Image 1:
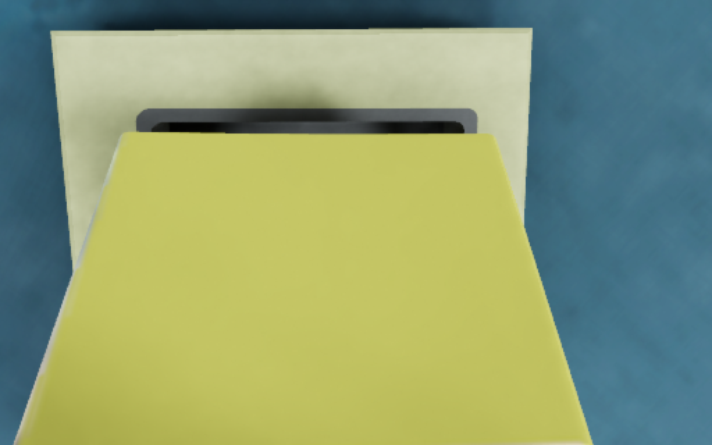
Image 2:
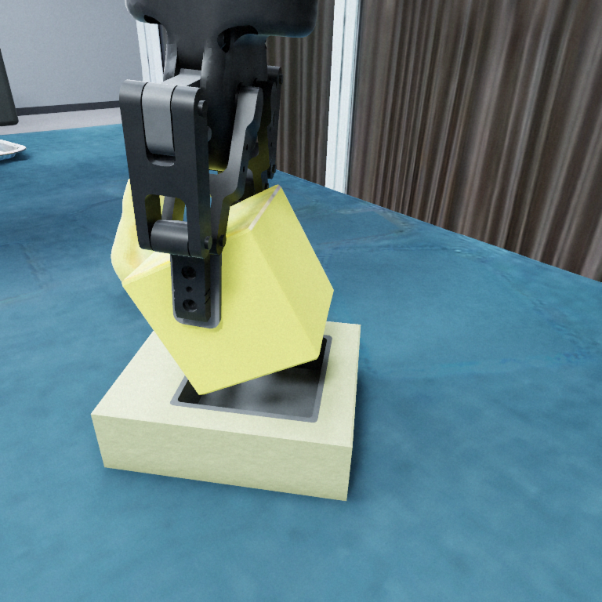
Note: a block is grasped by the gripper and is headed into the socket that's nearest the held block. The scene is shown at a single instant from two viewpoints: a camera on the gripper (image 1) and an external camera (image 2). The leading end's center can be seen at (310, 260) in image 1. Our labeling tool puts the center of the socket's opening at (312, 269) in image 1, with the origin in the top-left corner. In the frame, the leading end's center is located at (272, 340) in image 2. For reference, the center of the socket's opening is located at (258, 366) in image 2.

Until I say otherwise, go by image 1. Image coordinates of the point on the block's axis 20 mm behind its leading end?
(311, 331)
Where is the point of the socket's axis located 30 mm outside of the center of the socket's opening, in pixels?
(315, 312)
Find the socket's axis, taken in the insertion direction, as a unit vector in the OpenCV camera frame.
[-0.07, -0.23, 0.97]
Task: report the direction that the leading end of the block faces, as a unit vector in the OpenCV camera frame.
[-0.05, -0.66, 0.75]
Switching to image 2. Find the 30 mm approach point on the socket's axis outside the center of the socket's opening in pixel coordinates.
(257, 322)
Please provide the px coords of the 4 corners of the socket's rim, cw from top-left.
(216, 326), (327, 337), (313, 418), (175, 401)
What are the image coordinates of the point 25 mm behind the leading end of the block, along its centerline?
(250, 303)
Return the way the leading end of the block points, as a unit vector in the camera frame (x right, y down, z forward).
[0.43, 0.82, 0.37]
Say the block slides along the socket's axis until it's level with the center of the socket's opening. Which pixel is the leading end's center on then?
(272, 367)
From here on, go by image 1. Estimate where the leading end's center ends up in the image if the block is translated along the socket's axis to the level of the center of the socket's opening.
(309, 239)
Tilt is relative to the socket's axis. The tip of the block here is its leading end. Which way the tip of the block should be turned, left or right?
It should be turned to the left.
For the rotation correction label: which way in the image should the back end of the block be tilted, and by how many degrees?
Right, 2°
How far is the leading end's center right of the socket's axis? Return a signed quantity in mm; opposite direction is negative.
-0.3
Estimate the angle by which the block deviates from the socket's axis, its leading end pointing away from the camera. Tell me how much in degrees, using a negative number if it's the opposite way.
-28
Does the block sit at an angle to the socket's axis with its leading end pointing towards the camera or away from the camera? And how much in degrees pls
28° towards
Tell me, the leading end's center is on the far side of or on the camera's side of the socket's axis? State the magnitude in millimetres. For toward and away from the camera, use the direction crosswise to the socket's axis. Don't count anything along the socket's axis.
7.7 mm to the camera's side
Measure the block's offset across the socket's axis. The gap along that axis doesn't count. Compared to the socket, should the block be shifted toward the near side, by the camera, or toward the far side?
Toward the far side, 7.7 mm.
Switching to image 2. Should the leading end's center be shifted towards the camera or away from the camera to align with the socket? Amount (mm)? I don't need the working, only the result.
1.1 mm away
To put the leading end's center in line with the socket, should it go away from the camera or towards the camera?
away
